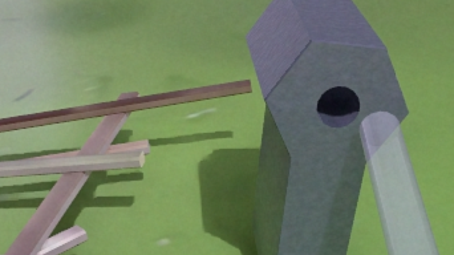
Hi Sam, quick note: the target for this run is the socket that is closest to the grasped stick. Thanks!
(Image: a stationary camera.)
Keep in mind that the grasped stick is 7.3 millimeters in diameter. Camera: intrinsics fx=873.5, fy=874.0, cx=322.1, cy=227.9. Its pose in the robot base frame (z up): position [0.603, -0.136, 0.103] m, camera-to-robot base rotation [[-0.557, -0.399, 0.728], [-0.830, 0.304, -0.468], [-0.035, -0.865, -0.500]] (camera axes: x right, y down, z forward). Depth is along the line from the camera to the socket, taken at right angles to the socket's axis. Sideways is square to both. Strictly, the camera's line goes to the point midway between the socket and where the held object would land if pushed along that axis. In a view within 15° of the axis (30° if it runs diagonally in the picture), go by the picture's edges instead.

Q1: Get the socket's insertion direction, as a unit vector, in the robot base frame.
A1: [0.91, -0.41, 0.00]
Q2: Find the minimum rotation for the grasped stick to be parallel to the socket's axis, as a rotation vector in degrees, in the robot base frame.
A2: [4, 9, 4]
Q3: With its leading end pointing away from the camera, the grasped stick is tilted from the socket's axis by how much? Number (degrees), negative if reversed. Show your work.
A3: If it were straight, the grasped stick would be seen about 27° from end-on
It's seen about 34° from end-on
Its back end leans 34 - 27 = 7° away from the camera, so its leading end points towards the camera
Answer: -7
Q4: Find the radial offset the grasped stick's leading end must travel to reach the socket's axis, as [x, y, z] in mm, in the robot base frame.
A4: [2.7, 6.0, 3.2]
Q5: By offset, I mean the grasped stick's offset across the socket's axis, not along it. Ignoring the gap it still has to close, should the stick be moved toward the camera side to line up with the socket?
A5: Yes
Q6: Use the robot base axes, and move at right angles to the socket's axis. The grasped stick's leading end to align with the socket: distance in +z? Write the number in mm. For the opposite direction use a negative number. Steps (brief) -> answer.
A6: Move right ≈ -4.7 mm, along [-0.37, -0.83, 0.42]
Move away from the camera ≈ -5.7 mm, along [-0.17, -0.38, -0.91]
z: -4.7 × 0.42 + -5.7 × -0.91 = 3.2 mm
Answer: 3.2
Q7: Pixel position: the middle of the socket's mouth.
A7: (338, 107)
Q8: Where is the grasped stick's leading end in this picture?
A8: (379, 129)
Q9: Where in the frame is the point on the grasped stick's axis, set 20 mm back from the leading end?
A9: (397, 197)
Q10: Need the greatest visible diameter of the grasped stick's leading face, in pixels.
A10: 41
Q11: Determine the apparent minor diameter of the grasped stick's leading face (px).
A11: 34
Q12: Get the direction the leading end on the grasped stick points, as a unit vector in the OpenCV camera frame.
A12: [-0.10, -0.64, 0.77]
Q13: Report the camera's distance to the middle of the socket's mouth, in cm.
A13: 15.9 cm
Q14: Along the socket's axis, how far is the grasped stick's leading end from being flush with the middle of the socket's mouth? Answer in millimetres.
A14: 4.1 mm
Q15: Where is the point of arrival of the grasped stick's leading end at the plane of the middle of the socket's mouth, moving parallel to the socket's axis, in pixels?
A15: (374, 120)
